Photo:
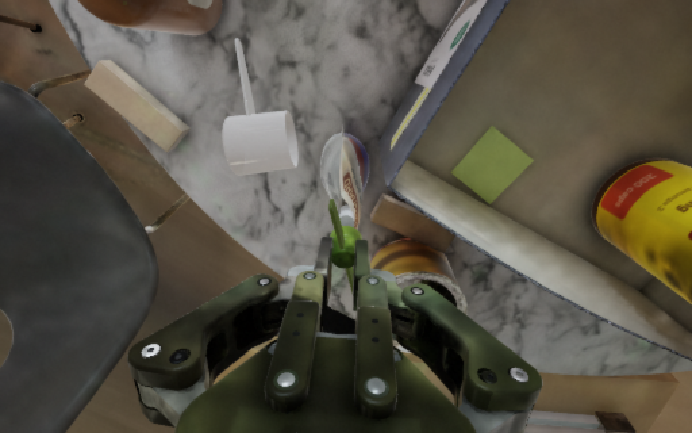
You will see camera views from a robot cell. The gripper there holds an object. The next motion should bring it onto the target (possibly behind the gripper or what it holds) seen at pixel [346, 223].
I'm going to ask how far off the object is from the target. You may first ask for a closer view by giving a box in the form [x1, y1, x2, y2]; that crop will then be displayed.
[280, 160, 420, 300]
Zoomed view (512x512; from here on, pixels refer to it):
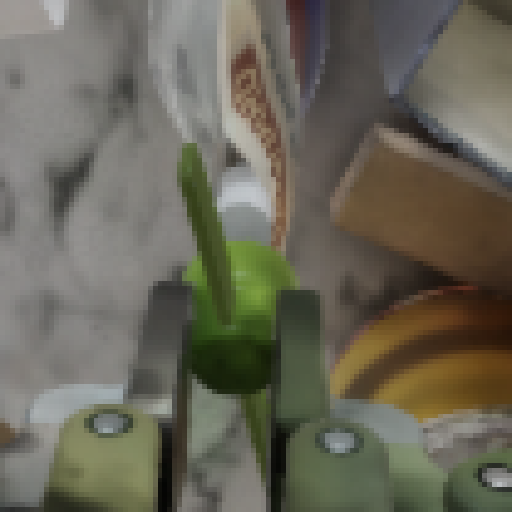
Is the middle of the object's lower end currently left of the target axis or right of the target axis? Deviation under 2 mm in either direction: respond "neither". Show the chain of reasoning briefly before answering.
Leading end at [241, 278], target at [241, 231]
Gap along the axis ≈ 7.5 mm
Pushed straight on, it lands at [243, 256]
Its miss has a component of 3.1 px right
Scale that way ≈ 6.25 px/mm
Offset = 3.1 / 6.25 = 0.5 mm
So: neither
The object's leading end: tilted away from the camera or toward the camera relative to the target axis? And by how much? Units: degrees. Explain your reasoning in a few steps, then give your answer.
If it were straight, the object would be seen about 28° from end-on
It's seen about 38° from end-on
Its rear end leans 38 - 28 = 10° away from the camera, so its leading end points toward the camera
So: Toward, 10°
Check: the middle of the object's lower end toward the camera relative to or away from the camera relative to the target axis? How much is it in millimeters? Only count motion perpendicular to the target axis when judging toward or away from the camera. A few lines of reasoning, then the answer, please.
Leading end at [241, 278], target at [241, 231]
Gap along the axis ≈ 7.5 mm
Pushed straight on, it lands at [243, 256]
Its miss has a component of 25.4 px away from the camera
Scale that way ≈ 5.61 px/mm
Offset = 25.4 / 5.61 = 4.5 mm
So: Away, 4.5 mm
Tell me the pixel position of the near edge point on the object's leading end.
[244, 233]
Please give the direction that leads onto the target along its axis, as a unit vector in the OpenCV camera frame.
[0.03, -0.42, 0.91]
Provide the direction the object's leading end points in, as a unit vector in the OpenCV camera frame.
[0.04, -0.58, 0.82]
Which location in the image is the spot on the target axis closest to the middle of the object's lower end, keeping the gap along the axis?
[240, 252]
